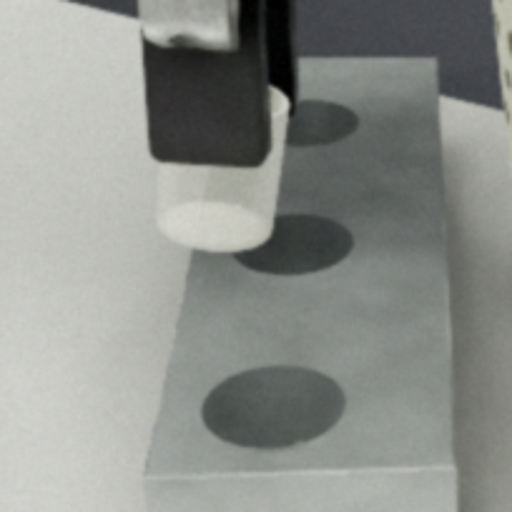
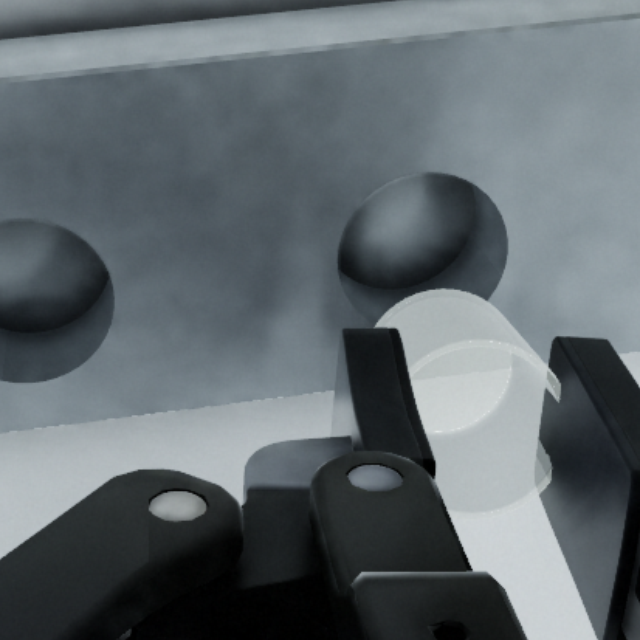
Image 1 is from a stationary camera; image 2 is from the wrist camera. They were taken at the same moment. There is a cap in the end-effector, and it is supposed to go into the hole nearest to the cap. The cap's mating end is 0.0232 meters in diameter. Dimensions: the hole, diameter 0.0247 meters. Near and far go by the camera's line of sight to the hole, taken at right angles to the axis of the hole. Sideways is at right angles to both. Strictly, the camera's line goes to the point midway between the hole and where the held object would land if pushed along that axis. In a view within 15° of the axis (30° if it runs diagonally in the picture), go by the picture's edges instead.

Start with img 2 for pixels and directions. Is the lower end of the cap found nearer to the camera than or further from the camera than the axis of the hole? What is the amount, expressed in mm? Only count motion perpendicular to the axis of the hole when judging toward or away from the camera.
Further, 14.0 mm
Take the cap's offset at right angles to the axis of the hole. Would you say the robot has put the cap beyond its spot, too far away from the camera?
Yes
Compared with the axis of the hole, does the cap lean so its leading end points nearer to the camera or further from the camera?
Further
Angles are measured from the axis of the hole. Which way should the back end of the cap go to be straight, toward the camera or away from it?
Away from the camera, by 10.4°.
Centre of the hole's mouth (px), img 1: (292, 243)
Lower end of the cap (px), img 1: (214, 228)
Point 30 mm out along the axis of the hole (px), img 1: (282, 112)
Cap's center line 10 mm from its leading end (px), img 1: (218, 183)
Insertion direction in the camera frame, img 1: [-0.06, 0.84, 0.54]
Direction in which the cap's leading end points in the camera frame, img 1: [-0.20, 0.88, 0.44]
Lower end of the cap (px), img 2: (440, 363)
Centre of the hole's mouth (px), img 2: (423, 255)
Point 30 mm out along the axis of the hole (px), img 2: (480, 344)
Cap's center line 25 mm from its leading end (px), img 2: (470, 421)
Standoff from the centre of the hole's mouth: 4.4 mm
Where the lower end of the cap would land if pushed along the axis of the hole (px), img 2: (432, 350)
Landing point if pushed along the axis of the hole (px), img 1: (216, 247)
